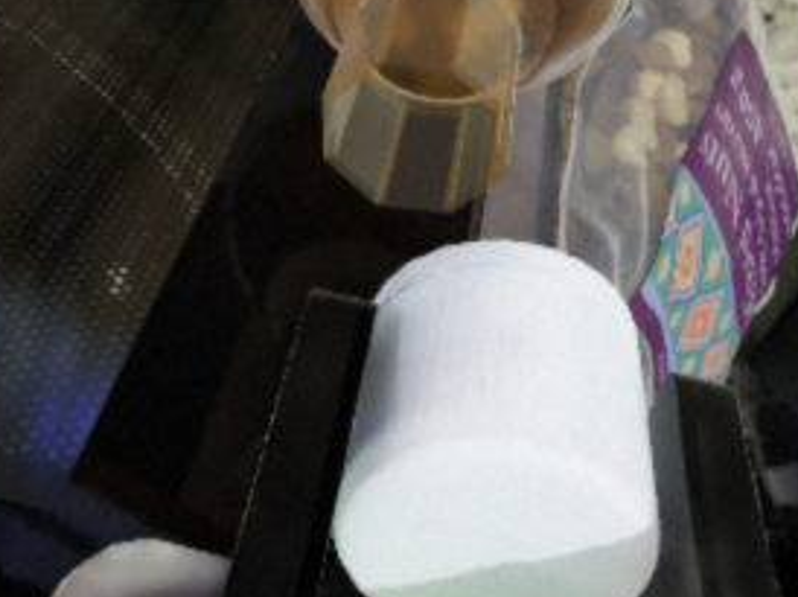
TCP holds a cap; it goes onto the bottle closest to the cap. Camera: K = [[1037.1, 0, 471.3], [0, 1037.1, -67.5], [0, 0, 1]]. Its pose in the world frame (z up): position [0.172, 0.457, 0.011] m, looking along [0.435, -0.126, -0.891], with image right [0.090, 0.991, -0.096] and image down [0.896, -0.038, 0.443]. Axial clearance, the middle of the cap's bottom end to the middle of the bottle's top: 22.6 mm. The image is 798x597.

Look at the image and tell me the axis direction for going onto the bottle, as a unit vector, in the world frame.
[0.00, 0.00, -1.00]
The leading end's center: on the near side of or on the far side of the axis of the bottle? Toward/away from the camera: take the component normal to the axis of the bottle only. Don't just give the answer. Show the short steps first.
Leading end at [499, 341], bottle at [415, 137]
Gap along the axis ≈ 22.6 mm
Pushed straight on, it lands at [512, 204]
Its miss has a component of 50.6 px to the far side
Scale that way ≈ 6.08 px/mm
Offset = 50.6 / 6.08 = 8.3 mm
Answer: far side
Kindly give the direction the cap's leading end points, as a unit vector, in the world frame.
[-0.01, 0.00, -1.00]
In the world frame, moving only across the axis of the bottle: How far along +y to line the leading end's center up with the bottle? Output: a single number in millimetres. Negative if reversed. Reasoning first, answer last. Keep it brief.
Move right ≈ -13.7 mm, along [0.22, 0.98, 0.00]
Move to the far side ≈ -8.3 mm, along [0.98, -0.22, 0.00]
y: -13.7 × 0.98 + -8.3 × -0.22 = -11.6 mm
Answer: -11.6
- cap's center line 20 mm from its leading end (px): [485, 510]
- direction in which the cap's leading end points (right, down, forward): [0.09, -0.46, 0.89]
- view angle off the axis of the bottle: 38°
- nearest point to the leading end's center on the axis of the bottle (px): [385, 266]
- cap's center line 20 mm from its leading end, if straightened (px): [484, 508]
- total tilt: 1°
